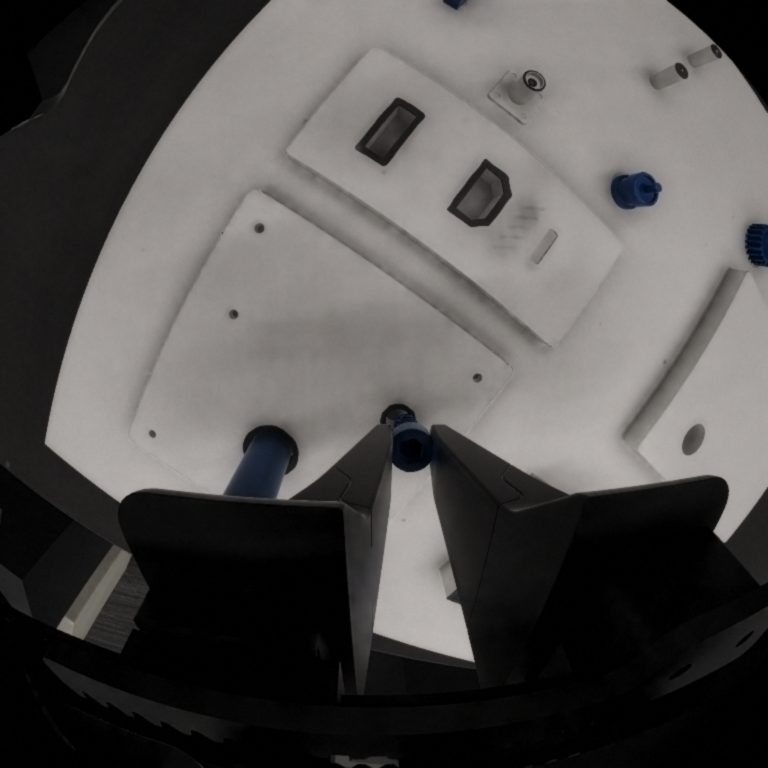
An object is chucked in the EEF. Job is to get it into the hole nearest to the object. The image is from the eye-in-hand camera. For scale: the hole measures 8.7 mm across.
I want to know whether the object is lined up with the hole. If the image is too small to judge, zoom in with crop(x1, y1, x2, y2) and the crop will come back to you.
crop(370, 410, 470, 510)
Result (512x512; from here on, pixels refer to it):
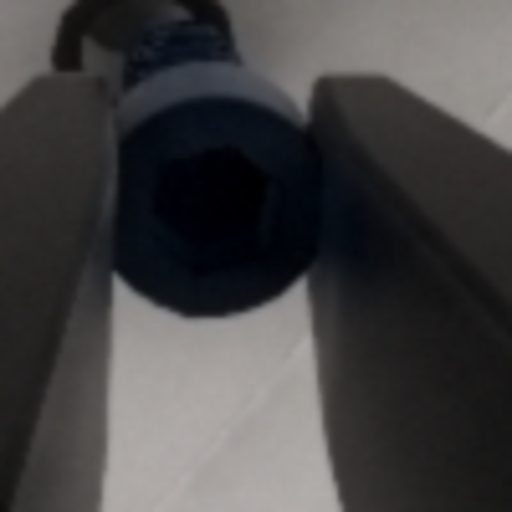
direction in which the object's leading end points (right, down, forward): [0.00, -0.15, 0.99]
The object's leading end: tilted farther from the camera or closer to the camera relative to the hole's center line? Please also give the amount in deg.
10 degrees farther
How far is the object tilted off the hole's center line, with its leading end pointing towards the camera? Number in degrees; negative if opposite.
-10
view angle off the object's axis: 15 degrees
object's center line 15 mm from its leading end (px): (196, 140)
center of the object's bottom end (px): (182, 77)
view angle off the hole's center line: 24 degrees
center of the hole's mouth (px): (144, 54)
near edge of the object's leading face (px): (169, 19)
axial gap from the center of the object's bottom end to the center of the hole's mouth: 5 mm
